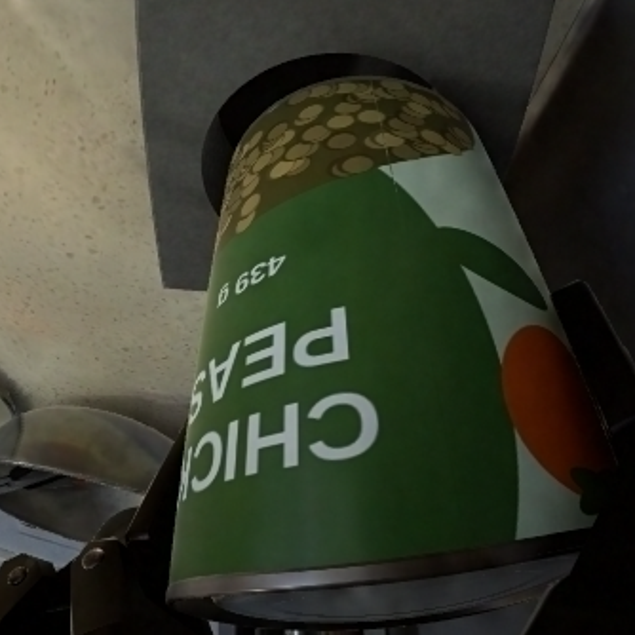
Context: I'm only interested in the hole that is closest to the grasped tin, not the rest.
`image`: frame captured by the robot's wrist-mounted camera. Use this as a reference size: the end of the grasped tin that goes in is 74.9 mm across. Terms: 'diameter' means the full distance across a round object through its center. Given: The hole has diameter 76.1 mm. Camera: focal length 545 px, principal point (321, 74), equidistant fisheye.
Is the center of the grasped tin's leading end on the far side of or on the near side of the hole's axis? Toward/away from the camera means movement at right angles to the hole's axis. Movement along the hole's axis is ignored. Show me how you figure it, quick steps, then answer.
Leading end at (358, 189), hole at (333, 174)
Gap along the axis ≈ 2.6 mm
Pushed straight in, it lands at (357, 184)
Its miss has a component of 13.3 px to the far side
Scale that way ≈ 2.71 px/mm
Offset = 13.3 / 2.71 = 4.9 mm
Final answer: Far side
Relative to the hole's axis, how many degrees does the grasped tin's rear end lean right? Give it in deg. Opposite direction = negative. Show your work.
Leading end at (358, 189)
50 mm back along its center line: (376, 331)
If it were straight, that would be at (381, 329)
The difference has a component of 5.4 px left
At about 4.58 px/mm, that's 5.4 / 4.58 = 1.2 mm
Its rear end leans asin(1.2 / 50) = 1° that way, so its leading end points right
Final answer: -1
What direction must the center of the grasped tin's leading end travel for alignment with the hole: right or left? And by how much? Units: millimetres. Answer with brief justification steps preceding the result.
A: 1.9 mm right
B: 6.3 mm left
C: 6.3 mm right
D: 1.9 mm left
Leading end at (358, 189), hole at (333, 174)
Gap along the axis ≈ 2.6 mm
Pushed straight in, it lands at (357, 184)
Its miss has a component of 21.9 px right
Scale that way ≈ 3.46 px/mm
Offset = 21.9 / 3.46 = 6.3 mm
Final answer: B
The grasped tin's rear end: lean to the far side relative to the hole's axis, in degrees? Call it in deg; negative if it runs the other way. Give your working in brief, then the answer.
Leading end at (358, 189)
50 mm back along its center line: (376, 331)
If it were straight, that would be at (381, 329)
The difference has a component of 1.1 px to the far side
At about 2.58 px/mm, that's 1.1 / 2.58 = 0.4 mm
Its rear end leans asin(0.4 / 50) = 0° that way
Final answer: 0
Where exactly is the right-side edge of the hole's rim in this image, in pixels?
(463, 153)
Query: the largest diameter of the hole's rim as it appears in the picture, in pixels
263 px
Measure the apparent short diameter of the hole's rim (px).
210 px
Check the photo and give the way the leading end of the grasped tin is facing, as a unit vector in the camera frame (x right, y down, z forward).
[-0.03, -0.46, 0.89]
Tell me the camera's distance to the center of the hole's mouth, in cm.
15.7 cm
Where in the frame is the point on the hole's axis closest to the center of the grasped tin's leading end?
(334, 179)
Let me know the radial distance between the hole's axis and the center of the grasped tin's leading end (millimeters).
8.0 mm
